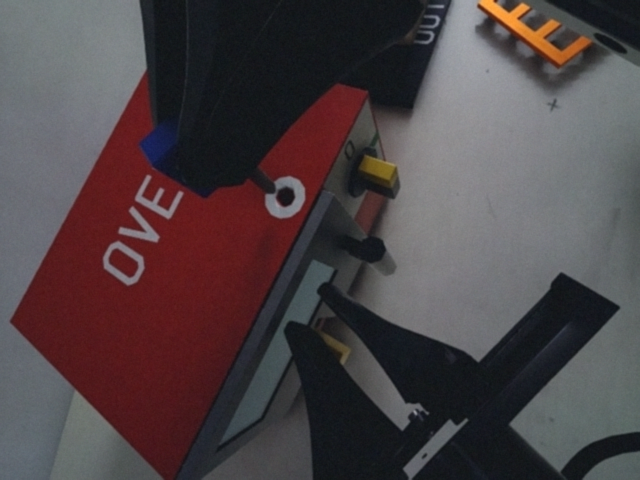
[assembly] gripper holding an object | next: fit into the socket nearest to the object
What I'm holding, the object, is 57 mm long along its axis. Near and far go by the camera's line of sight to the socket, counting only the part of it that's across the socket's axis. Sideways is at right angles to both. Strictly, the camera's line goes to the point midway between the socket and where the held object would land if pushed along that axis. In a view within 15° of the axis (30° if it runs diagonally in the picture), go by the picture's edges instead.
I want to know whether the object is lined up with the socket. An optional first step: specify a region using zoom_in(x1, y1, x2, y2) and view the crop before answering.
zoom_in(230, 140, 330, 240)
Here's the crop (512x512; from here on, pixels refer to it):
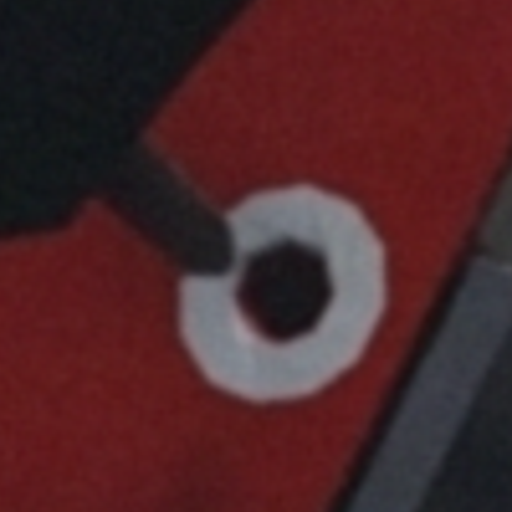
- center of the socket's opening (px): [280, 292]
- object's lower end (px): [223, 265]
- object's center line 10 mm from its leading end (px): [174, 218]
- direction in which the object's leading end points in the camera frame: [0.27, 0.24, 0.93]
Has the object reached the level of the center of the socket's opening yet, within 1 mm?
no
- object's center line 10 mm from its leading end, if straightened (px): [169, 223]
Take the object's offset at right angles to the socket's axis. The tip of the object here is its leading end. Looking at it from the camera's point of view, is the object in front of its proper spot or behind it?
behind
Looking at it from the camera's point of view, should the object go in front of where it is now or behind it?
front
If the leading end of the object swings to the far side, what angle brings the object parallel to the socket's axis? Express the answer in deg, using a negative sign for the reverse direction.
0
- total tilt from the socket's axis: 3 degrees
